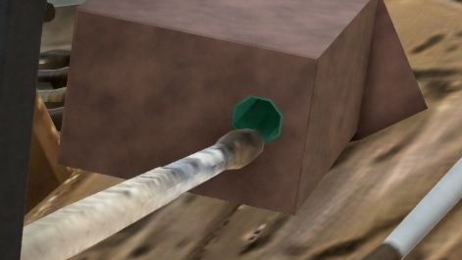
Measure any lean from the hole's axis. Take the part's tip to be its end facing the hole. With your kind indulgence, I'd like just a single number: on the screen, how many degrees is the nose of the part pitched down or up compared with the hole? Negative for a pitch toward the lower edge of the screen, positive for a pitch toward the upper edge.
-9°

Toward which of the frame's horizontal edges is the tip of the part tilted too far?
Toward the bottom edge

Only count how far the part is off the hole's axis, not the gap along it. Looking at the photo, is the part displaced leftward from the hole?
No
